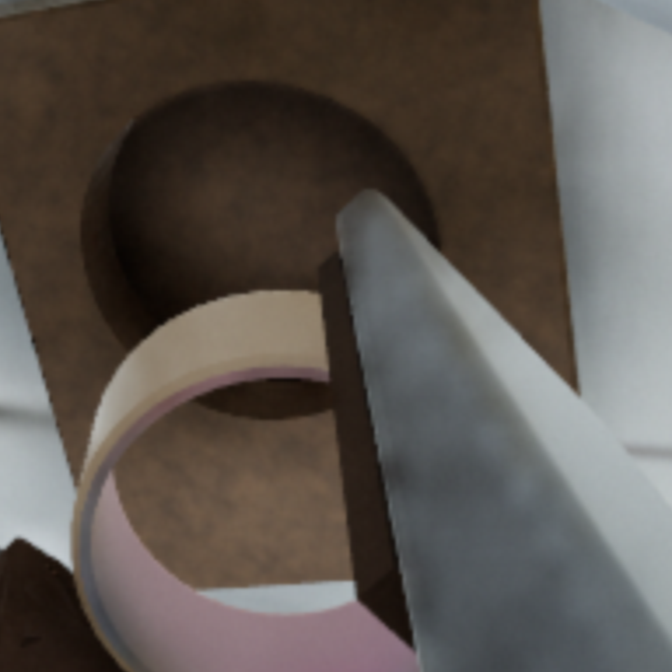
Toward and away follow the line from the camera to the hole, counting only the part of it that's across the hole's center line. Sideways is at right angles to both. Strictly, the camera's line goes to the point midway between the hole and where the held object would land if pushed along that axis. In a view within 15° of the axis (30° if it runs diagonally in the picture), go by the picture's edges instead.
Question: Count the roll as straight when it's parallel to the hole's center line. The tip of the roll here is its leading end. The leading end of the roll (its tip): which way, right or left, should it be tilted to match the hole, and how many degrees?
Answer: Right, 6.8°

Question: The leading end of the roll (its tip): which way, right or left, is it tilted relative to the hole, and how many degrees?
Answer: Left, 6.8°

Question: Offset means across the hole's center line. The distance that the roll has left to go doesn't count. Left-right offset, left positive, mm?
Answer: -10.1 mm

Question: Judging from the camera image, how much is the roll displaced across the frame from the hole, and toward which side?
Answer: 10.1 mm toward the right

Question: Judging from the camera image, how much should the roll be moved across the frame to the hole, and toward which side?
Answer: 10.1 mm toward the left

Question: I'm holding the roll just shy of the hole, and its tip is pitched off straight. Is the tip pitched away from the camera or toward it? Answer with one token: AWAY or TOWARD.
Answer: AWAY

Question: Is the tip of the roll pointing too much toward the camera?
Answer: No

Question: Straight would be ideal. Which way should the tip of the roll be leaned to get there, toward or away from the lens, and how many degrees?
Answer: Toward the lens, 8.5°

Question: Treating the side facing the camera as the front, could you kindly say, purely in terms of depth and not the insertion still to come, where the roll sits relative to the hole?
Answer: Behind it

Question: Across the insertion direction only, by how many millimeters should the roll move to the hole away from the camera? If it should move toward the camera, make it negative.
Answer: -3.9 mm
